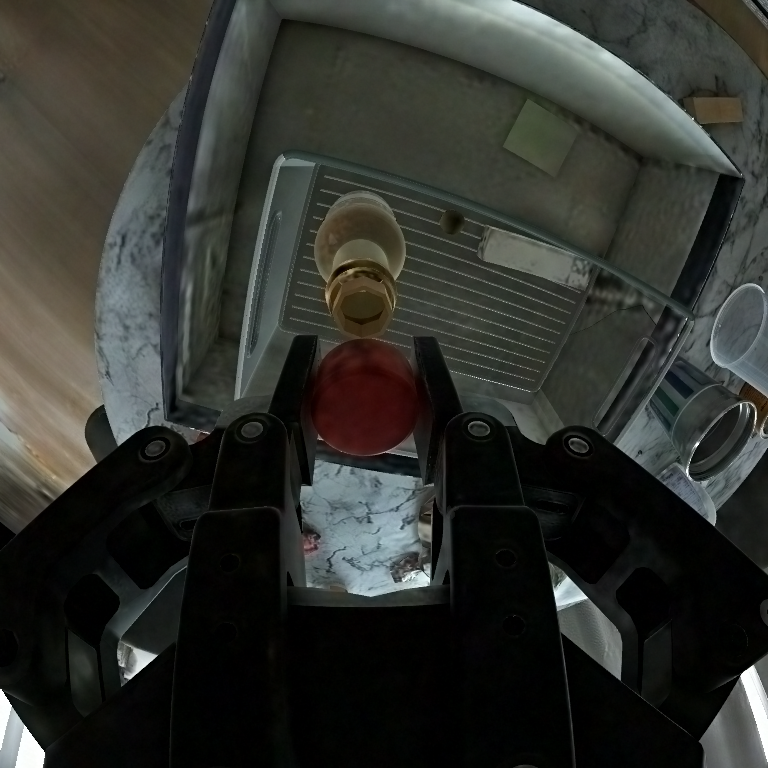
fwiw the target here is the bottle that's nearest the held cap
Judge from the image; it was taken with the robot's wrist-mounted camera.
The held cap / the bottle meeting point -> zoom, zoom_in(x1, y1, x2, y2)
zoom_in(290, 250, 490, 450)
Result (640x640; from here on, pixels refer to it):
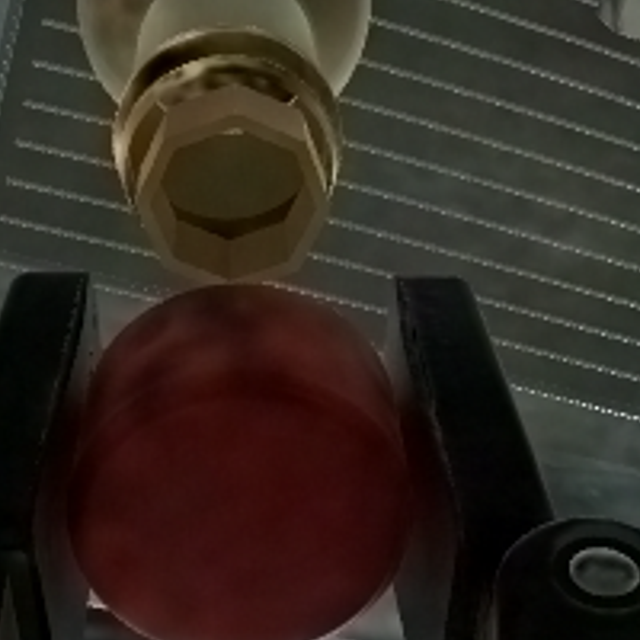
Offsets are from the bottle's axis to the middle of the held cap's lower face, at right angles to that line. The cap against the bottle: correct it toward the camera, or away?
toward the camera
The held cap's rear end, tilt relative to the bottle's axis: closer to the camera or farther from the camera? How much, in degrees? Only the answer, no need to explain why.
0°
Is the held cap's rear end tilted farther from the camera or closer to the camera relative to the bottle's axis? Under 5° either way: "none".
none
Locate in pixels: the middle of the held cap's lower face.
(240, 425)
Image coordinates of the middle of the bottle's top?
(232, 206)
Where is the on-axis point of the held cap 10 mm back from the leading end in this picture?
(242, 501)
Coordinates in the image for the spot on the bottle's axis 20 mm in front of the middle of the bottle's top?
(234, 296)
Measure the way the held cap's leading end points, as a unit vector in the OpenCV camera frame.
[-0.06, -0.54, 0.84]
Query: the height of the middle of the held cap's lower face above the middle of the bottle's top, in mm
34.8 mm
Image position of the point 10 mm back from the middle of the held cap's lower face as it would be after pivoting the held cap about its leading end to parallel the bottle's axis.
(242, 502)
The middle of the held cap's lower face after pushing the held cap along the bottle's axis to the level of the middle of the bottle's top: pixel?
(235, 239)
